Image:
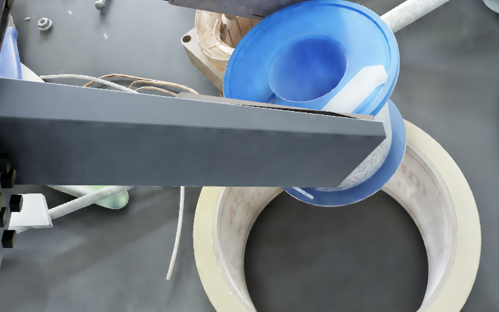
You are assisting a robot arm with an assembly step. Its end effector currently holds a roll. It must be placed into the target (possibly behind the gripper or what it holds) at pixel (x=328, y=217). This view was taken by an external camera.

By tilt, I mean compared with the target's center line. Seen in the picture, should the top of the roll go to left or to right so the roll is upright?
right
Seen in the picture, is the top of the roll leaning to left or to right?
left
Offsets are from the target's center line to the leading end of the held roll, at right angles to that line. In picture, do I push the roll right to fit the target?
No
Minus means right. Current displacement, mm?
-4 mm
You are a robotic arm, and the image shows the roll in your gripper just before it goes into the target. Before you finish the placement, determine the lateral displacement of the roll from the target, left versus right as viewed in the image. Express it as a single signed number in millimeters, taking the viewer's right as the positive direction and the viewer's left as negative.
+4 mm
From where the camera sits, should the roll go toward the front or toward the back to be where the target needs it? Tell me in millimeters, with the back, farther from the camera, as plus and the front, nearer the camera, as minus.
-25 mm
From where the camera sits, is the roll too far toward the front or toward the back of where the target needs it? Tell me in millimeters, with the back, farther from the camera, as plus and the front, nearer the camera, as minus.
+25 mm
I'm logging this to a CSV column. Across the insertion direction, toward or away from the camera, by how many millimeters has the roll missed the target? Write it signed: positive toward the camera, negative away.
-25
